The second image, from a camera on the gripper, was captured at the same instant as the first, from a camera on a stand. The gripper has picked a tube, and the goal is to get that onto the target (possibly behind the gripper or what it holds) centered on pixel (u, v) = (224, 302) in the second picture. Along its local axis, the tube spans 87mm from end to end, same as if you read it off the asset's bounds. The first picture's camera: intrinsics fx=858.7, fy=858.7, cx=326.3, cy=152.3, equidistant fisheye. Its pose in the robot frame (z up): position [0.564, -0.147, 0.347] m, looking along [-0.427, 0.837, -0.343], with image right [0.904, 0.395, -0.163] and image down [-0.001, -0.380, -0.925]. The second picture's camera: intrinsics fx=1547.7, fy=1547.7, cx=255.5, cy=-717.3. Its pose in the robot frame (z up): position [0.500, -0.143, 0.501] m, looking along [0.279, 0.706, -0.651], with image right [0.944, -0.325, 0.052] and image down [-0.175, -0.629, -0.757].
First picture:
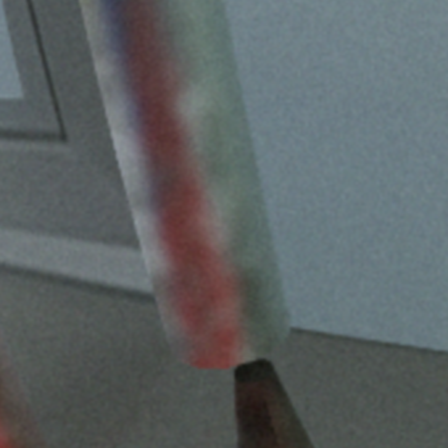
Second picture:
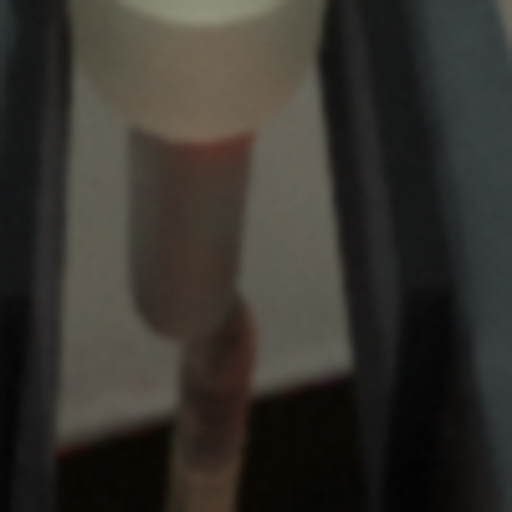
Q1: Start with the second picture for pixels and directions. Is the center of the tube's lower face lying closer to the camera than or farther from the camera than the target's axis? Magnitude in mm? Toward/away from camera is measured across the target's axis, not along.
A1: 1.4 mm farther
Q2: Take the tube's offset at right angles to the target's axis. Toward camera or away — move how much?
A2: 1.4 mm toward the camera.
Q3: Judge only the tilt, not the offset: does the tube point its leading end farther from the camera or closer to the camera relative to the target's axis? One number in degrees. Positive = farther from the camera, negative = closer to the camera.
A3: 0
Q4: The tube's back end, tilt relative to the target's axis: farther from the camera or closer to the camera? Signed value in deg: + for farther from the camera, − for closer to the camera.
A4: 0
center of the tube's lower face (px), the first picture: (230, 333)
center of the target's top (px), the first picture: (252, 370)
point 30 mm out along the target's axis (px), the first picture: (179, 61)
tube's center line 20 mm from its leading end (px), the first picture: (184, 142)
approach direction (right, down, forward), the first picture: [0.16, 0.93, 0.34]
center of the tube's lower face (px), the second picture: (184, 278)
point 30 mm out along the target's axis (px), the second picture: (236, 202)
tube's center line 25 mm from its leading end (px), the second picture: (188, 192)
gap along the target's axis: 1.7 mm
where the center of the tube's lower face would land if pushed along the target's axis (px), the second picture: (183, 283)
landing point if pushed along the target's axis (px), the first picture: (234, 348)
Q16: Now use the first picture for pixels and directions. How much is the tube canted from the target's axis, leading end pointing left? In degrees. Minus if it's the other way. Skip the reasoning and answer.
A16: 0
